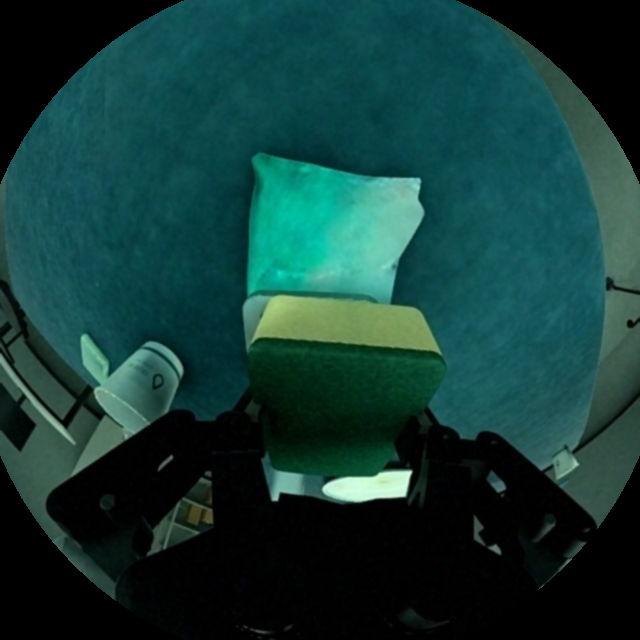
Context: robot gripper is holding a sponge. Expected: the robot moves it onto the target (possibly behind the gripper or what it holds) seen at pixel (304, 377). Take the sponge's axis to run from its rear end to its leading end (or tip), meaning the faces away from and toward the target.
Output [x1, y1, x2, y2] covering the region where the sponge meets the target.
[130, 110, 470, 450]
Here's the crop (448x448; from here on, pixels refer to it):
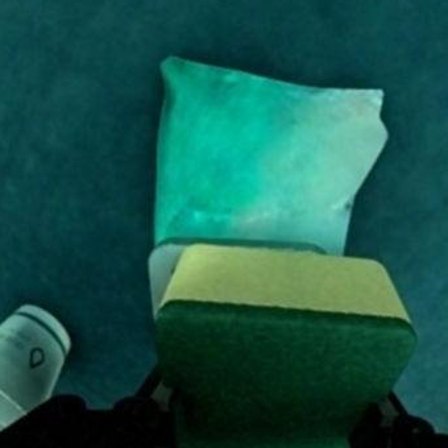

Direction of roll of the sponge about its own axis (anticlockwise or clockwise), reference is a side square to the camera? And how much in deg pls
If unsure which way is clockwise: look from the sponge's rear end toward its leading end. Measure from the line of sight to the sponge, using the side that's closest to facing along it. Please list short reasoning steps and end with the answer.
Across its leading end, its midline runs from (189, 357) to (349, 369)
Square to the camera, that would run from (190, 361) to (351, 365)
So it's rolled about 5° clockwise
So: clockwise, 5 deg

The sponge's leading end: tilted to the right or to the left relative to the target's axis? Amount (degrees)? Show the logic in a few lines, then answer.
Leading end at (270, 365)
30 mm back along its center line: (268, 432)
If it were straight, that would be at (267, 432)
The difference has a component of 1.0 px to the right
At about 2.96 px/mm, that's 1.0 / 2.96 = 0.3 mm
Its rear end leans asin(0.3 / 30) = 1° that way, so its leading end points to the left
So: left, 1 deg

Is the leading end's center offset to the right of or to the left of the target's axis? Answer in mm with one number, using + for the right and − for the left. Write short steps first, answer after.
Leading end at (270, 365), target at (230, 352)
Gap along the axis ≈ 9.5 mm
Pushed straight on, it lands at (271, 348)
Its miss has a component of 40.9 px to the right
Scale that way ≈ 2.36 px/mm
Offset = 40.9 / 2.36 = 17.3 mm
So: 17.3

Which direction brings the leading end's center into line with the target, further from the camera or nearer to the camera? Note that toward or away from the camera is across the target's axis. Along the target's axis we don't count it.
further

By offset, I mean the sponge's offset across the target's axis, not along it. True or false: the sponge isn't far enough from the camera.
True
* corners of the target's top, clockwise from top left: (134, 237), (337, 254), (291, 418), (167, 404)
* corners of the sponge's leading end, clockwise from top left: (179, 240), (390, 259), (321, 430), (198, 421)
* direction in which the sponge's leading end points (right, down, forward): [0.07, -0.56, 0.83]
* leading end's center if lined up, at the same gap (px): (227, 368)
